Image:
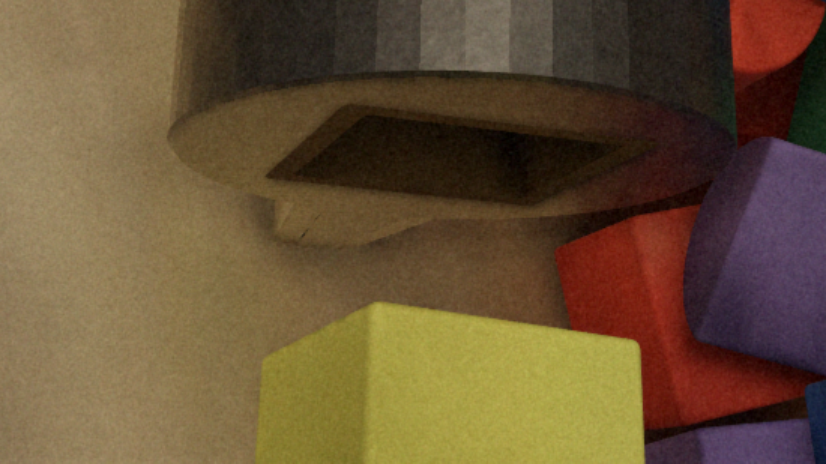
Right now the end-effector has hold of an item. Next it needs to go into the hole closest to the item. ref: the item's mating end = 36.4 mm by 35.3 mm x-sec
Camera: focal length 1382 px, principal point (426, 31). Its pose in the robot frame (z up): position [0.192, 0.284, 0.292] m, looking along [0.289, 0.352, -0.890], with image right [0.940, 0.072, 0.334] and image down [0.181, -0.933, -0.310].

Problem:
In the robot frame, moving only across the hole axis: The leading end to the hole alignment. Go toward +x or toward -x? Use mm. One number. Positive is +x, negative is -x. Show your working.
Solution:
Move to the right ≈ 0.4 mm, along [0.94, 0.05, 0.34]
Move further from the camera ≈ 15.5 mm, along [0.34, 0.02, -0.94]
x: 0.4 × 0.94 + 15.5 × 0.34 = 5.6 mm
Answer: 5.6
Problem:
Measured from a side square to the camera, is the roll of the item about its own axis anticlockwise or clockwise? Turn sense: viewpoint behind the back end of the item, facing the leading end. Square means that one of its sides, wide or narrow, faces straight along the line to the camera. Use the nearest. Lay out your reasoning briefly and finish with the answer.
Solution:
Across its leading end, its midline runs from (311, 328) to (566, 363)
Square to the camera, that would run from (301, 343) to (588, 349)
So it's rolled about 28° clockwise
Answer: clockwise
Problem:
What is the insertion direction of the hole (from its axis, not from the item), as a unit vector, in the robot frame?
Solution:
[-0.05, 1.00, 0.00]
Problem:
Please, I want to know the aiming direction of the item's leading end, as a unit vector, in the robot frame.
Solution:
[-0.02, 1.00, -0.10]
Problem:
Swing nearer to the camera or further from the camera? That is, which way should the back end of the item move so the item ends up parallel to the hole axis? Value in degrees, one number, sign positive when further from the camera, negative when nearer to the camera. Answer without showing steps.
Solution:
6
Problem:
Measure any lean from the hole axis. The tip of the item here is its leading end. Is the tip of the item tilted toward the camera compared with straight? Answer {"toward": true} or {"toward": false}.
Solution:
{"toward": false}
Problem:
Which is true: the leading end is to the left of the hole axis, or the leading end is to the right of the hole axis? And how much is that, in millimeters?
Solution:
0.4 mm left
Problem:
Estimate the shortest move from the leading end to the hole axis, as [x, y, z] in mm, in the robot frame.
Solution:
[5.7, 0.3, -14.4]
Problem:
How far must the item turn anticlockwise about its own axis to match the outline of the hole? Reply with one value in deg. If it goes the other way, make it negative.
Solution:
7
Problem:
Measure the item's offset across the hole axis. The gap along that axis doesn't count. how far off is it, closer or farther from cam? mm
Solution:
closer, 15.5 mm
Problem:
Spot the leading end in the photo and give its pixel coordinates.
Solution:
(444, 346)
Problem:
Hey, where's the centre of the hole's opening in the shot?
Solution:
(450, 161)
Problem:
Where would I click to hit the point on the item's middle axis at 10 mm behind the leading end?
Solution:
(443, 427)
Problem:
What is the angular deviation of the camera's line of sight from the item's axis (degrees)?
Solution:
77
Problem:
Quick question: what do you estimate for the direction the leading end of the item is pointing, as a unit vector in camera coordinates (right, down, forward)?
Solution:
[0.02, -0.90, 0.43]
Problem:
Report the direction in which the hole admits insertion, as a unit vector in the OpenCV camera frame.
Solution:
[0.02, -0.94, 0.34]
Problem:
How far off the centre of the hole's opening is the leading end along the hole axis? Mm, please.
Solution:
28.1 mm
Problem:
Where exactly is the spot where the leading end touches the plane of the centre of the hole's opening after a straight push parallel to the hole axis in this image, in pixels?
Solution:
(448, 132)
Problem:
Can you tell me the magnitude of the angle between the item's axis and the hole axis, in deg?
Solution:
6
